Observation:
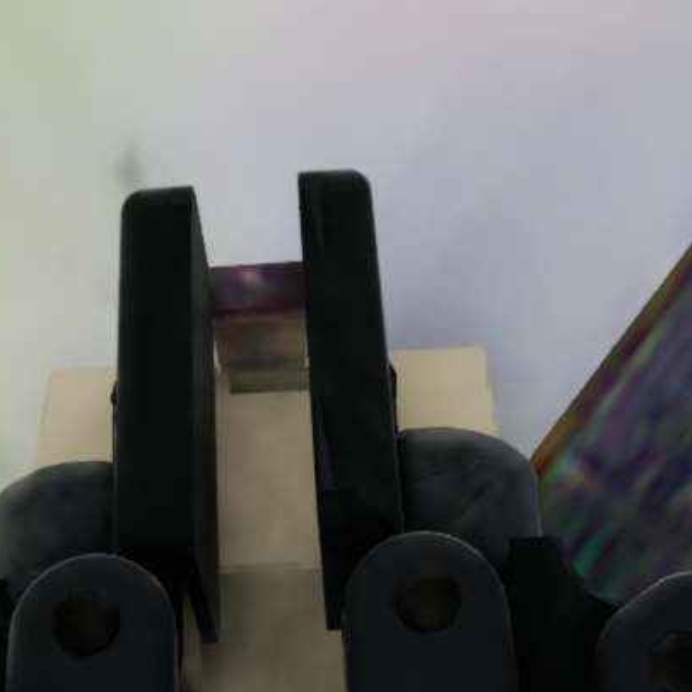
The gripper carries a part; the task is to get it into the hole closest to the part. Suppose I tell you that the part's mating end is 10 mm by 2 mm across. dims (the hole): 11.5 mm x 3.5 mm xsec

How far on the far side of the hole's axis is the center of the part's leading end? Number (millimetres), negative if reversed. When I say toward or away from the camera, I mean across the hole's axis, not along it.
2

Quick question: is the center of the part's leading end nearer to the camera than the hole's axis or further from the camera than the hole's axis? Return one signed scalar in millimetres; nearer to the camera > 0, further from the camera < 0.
-2

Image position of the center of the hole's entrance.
(279, 381)

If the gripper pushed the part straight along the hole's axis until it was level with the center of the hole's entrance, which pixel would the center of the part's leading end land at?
(263, 370)

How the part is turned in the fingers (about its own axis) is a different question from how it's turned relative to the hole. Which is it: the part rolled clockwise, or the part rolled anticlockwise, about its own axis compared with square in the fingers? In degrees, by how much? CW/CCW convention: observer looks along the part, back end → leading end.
1° anticlockwise

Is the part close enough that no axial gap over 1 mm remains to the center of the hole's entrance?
Yes

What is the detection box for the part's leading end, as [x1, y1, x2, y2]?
[218, 354, 307, 376]

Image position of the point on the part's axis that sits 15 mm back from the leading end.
(257, 303)

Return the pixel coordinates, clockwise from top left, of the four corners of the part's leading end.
(218, 360), (306, 354), (307, 370), (219, 376)

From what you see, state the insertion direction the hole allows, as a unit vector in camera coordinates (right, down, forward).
[0.04, 0.79, 0.61]

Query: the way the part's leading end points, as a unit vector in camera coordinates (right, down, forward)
[-0.01, 0.47, 0.88]

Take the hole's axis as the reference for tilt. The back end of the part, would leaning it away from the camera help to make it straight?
Yes

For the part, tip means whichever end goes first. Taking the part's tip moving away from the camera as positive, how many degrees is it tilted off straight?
24°

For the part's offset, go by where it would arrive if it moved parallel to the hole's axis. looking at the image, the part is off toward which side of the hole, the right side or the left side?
the left side

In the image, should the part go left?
No

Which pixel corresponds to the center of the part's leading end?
(263, 365)

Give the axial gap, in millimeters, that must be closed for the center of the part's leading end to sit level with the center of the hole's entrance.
1 mm
